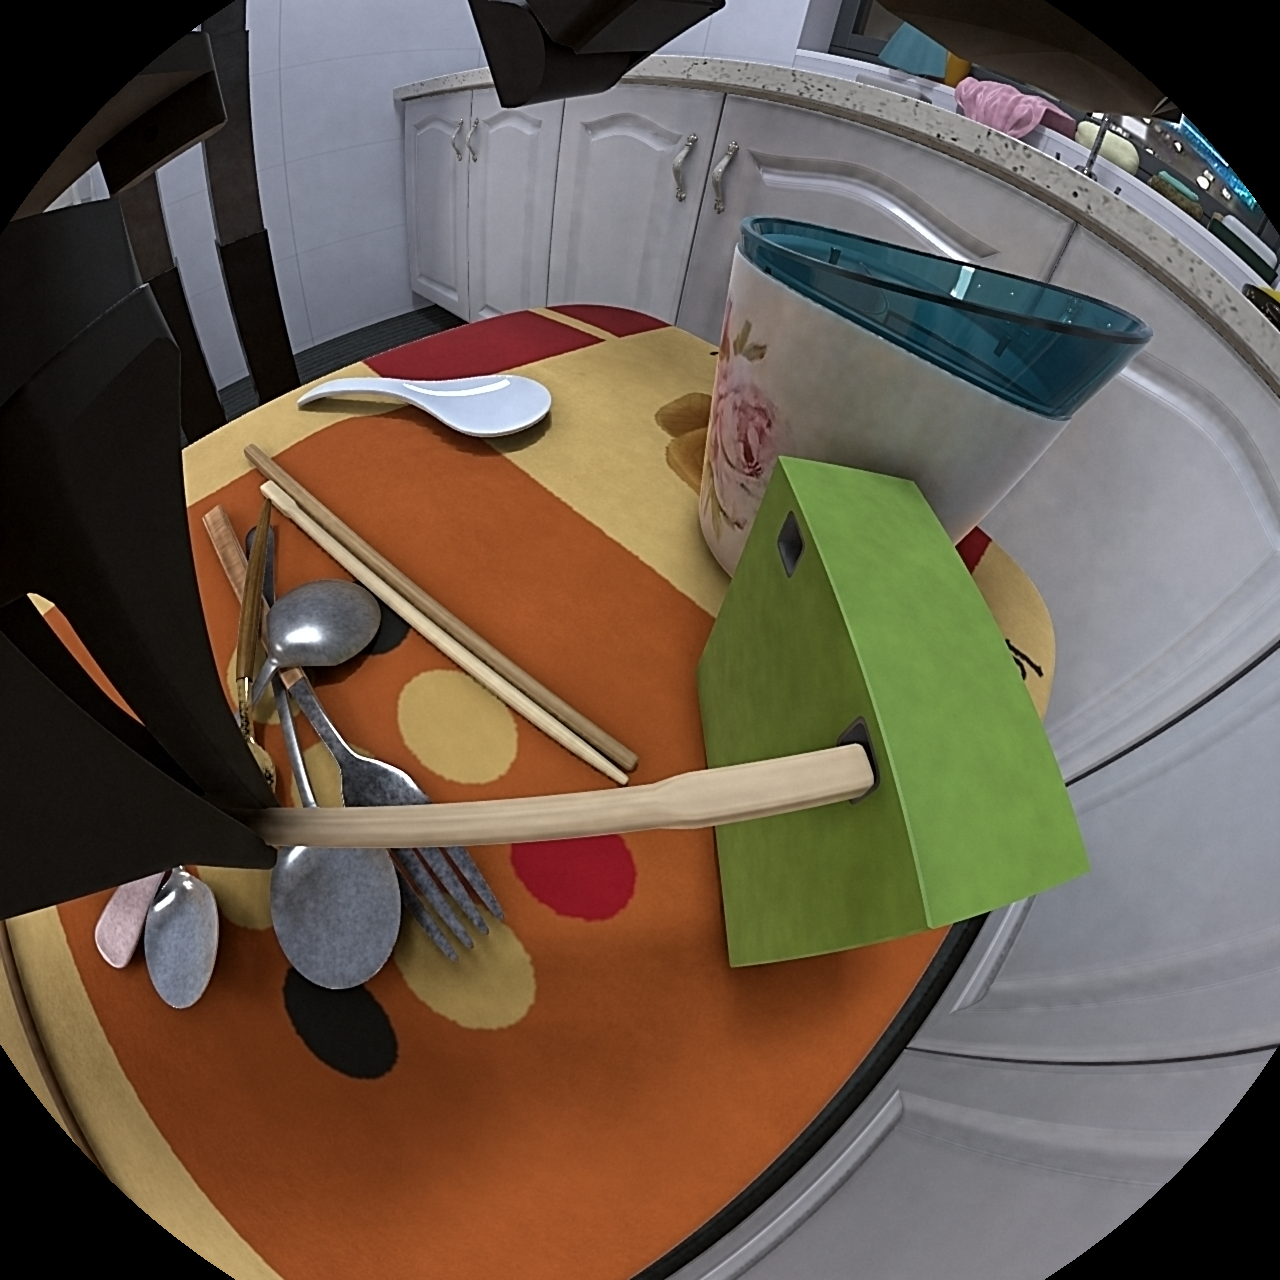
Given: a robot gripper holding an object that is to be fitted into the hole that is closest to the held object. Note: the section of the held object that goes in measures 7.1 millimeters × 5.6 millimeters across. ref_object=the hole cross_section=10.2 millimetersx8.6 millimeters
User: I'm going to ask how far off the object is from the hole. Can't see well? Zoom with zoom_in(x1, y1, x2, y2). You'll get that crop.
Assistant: zoom_in(720, 620, 970, 870)
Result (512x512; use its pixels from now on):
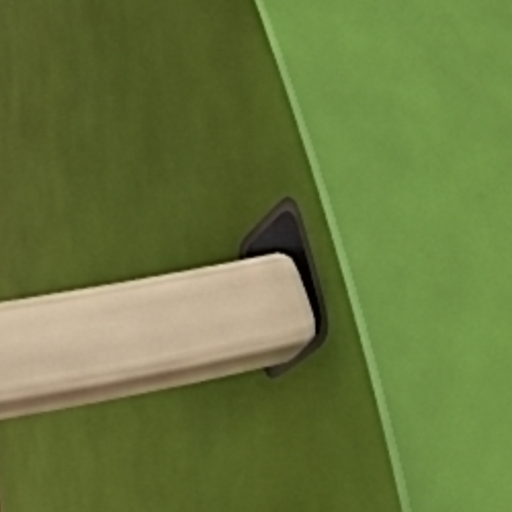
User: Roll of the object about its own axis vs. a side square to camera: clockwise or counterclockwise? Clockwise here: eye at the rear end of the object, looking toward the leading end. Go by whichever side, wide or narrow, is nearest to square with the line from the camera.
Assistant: Counterclockwise
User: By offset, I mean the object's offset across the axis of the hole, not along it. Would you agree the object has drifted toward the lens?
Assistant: Yes
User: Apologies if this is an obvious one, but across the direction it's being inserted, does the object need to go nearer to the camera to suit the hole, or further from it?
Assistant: further
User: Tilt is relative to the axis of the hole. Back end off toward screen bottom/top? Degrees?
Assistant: Toward screen bottom, 7°
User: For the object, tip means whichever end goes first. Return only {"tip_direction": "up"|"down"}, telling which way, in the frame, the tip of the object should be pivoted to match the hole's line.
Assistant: {"tip_direction": "down"}
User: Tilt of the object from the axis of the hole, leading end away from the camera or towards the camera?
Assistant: Towards
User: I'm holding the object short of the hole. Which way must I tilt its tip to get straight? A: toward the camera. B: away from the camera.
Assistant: B
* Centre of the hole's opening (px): (280, 289)
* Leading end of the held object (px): (296, 305)
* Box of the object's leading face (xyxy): [269, 244, 326, 363]
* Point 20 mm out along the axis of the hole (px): (31, 300)
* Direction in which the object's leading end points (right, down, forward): [0.99, -0.11, 0.06]
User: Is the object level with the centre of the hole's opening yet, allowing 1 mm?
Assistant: Yes
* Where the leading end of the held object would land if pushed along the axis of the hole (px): (305, 304)
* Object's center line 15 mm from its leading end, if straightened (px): (107, 316)
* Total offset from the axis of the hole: 3.6 mm
